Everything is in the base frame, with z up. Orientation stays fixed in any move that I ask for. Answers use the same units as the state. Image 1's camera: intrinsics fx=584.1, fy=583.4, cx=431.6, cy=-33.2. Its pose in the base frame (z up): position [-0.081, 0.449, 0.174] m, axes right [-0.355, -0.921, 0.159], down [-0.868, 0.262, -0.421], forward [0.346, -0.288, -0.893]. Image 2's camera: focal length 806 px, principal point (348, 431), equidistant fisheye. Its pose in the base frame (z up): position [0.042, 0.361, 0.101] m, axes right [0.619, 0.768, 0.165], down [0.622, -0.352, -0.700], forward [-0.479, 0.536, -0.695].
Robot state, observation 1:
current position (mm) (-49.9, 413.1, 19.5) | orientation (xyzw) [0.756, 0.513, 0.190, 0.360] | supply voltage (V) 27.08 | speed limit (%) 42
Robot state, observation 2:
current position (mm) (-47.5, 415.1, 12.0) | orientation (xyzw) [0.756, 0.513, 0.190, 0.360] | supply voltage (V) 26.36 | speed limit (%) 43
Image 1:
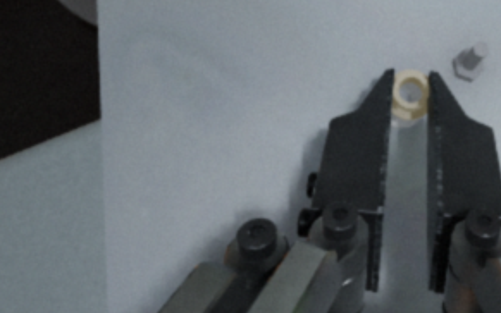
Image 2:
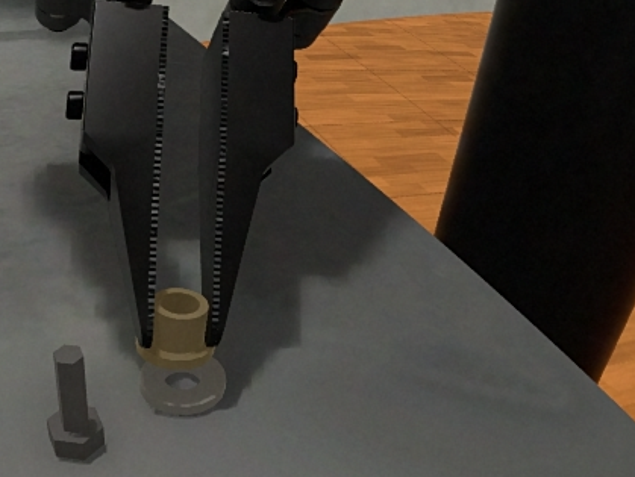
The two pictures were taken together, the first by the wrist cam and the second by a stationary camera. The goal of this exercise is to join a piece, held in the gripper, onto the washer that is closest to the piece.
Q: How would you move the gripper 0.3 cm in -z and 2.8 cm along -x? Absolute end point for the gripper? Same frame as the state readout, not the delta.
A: (-75.5, 415.1, 9.0)
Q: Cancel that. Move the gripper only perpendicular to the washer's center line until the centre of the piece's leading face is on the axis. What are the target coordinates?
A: (-46.7, 416.4, 12.0)
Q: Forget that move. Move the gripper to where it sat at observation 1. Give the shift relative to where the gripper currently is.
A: (-2.4, -2.0, 7.5)
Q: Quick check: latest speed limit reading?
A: 43%
